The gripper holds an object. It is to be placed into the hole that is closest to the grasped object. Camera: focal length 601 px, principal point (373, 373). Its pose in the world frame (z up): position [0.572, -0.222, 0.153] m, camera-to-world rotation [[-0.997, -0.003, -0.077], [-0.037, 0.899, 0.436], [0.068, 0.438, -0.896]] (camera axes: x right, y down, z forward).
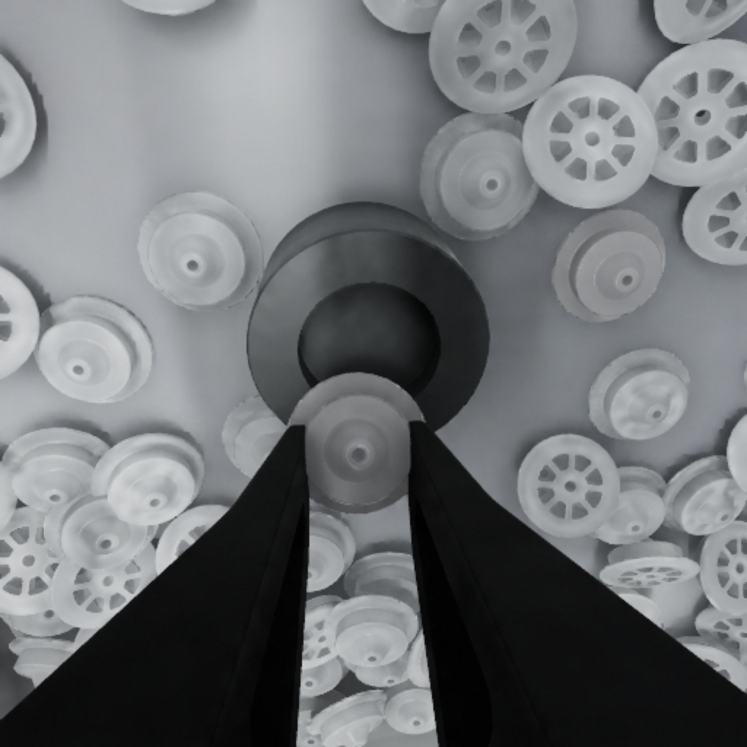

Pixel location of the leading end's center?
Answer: (357, 443)

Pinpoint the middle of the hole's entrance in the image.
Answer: (369, 351)

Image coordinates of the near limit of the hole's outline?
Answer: (362, 282)

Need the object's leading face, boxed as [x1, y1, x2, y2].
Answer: [285, 371, 427, 512]

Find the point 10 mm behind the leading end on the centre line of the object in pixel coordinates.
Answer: (358, 453)

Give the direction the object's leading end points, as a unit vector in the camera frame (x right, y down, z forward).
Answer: [-0.05, -0.07, 1.00]

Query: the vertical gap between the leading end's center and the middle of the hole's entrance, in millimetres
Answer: 10.8 mm

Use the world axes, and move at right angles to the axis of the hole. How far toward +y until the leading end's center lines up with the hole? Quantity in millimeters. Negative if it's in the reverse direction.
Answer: -15.2

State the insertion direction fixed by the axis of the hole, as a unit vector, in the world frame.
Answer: [0.00, 0.00, -1.00]

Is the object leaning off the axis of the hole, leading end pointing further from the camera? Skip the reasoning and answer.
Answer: yes

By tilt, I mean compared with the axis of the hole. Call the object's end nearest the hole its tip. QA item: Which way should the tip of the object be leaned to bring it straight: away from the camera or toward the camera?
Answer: The tip should be leaned 22° toward the camera.

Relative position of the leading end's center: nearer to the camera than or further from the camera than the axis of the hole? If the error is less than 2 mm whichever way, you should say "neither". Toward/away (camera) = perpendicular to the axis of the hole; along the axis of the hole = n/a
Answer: further

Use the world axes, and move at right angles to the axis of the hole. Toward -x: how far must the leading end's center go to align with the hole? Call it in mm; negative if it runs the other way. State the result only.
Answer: 2.7

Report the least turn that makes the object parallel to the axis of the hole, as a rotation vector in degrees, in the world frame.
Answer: [-22, -1, 0]
